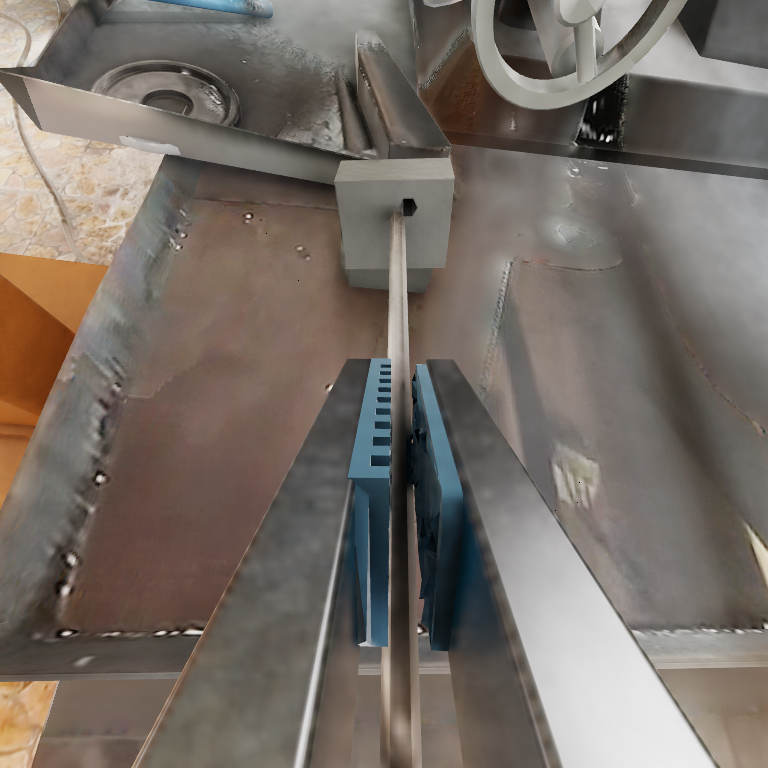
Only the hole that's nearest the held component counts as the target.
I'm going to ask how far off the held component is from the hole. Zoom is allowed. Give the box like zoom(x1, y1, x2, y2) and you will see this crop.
zoom(350, 180, 450, 280)
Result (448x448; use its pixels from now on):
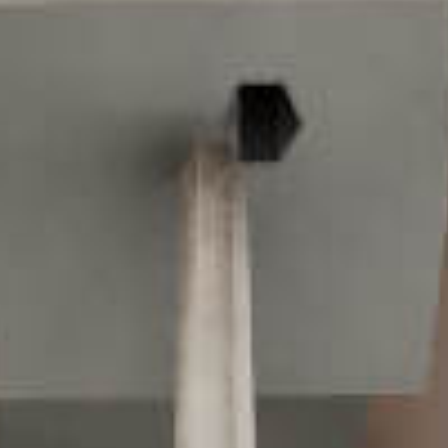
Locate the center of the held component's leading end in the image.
[213, 171]
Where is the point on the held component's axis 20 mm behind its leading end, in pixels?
[214, 292]
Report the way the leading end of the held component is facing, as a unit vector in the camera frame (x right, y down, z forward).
[0.02, -0.78, 0.63]
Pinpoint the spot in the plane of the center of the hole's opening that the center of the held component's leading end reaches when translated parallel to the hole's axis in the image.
[214, 145]
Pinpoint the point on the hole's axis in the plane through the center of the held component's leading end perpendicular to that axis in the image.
[260, 149]
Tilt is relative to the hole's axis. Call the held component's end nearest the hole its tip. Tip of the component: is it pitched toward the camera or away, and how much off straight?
Toward, 2°
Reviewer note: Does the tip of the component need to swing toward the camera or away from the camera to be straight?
The tip needs to swing 2° away from the camera.
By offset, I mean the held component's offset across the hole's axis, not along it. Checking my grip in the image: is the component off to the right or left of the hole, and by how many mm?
Left, 4.1 mm
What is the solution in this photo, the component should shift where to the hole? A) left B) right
B
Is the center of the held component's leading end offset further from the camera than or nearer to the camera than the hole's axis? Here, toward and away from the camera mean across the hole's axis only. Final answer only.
further
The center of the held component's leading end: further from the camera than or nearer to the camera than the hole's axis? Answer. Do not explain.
further
